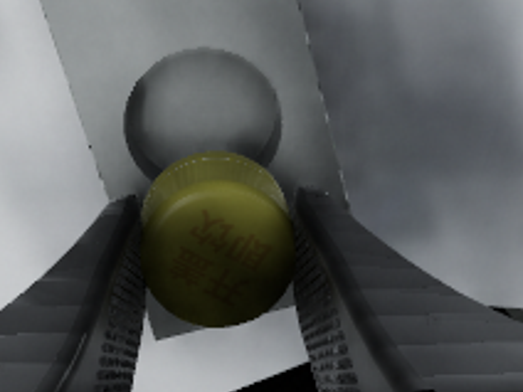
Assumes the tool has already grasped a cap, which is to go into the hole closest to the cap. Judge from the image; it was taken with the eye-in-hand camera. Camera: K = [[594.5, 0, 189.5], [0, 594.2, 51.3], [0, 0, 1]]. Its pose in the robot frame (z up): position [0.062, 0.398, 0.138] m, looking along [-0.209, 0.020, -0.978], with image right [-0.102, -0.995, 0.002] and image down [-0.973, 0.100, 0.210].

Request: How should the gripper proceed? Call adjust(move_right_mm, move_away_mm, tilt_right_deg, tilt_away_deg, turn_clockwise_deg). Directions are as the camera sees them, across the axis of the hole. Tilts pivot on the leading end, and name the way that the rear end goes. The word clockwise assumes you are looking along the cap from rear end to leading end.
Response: adjust(-0.8, -19.4, -1, 2, 0)

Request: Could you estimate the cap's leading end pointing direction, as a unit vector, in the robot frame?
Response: [-0.03, 0.01, -1.00]

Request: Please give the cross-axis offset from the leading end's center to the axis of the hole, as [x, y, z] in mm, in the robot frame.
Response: [19.5, 0.4, 0.0]

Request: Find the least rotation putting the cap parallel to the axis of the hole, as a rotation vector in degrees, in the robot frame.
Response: [-1, -2, 0]

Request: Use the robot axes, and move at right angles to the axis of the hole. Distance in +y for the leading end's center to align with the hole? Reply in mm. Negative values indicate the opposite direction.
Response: 0.4

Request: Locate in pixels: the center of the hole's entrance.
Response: (203, 125)

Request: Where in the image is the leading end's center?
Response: (214, 219)

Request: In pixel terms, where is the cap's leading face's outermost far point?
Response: (219, 285)

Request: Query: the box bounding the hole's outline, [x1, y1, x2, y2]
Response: [123, 47, 282, 198]

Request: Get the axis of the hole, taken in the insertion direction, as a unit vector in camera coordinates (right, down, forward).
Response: [0.00, -0.21, 0.98]

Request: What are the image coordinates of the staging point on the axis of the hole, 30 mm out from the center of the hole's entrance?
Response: (207, 185)

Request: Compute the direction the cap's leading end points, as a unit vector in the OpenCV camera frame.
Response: [-0.01, -0.18, 0.98]

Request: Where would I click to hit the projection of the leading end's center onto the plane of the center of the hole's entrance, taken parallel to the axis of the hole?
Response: (213, 207)

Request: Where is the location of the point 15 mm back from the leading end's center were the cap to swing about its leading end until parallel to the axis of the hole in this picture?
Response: (217, 257)

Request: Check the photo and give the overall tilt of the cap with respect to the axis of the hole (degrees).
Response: 2 degrees
